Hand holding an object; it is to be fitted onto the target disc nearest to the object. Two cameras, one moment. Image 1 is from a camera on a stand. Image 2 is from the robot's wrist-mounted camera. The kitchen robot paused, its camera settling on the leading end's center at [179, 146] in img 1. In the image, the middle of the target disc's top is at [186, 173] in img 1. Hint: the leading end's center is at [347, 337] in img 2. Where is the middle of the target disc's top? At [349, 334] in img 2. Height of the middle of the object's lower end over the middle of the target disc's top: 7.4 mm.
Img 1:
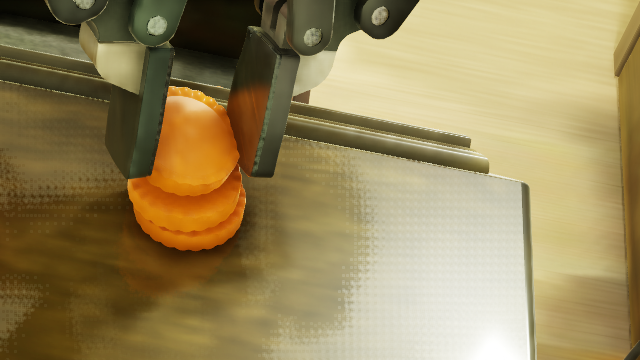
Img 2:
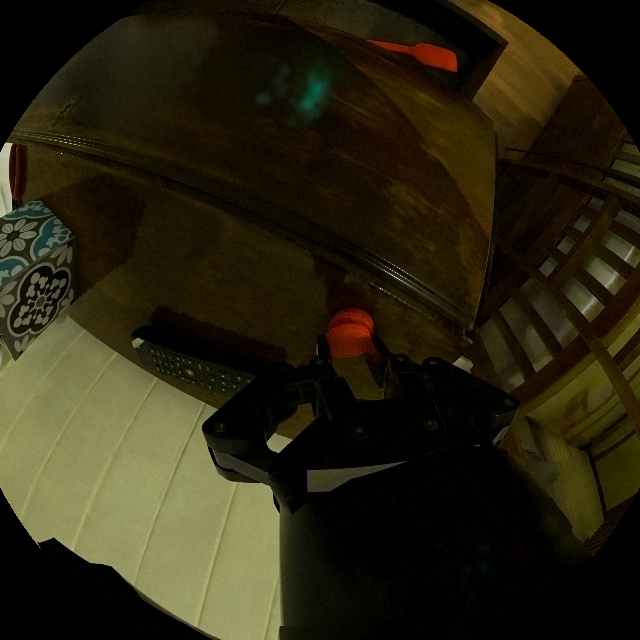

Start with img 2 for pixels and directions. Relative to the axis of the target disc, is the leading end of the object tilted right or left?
Left
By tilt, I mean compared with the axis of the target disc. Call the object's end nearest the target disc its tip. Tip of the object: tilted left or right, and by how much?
Left by 9°
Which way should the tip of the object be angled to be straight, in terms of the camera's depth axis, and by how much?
Away from the camera, 14°
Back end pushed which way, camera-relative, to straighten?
Toward the camera.
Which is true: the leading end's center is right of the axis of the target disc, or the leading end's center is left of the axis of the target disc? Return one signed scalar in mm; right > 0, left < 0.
-1.5
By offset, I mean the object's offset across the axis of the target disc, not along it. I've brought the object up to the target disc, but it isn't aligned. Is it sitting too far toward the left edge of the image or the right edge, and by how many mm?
The left edge, 1.5 mm
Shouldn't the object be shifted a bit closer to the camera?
No
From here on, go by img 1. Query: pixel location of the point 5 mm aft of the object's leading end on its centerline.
[184, 137]
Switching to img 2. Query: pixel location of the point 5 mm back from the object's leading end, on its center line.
[348, 343]
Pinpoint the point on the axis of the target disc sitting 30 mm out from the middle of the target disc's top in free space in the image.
[347, 365]
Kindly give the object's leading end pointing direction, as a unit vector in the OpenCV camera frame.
[-0.04, -0.77, 0.64]
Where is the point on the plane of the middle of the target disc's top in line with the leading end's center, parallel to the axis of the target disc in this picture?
[347, 330]
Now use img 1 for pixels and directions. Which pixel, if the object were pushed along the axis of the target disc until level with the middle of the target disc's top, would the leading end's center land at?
[176, 164]
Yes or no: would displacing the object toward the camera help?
Yes
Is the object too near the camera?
No
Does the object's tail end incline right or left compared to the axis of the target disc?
Right
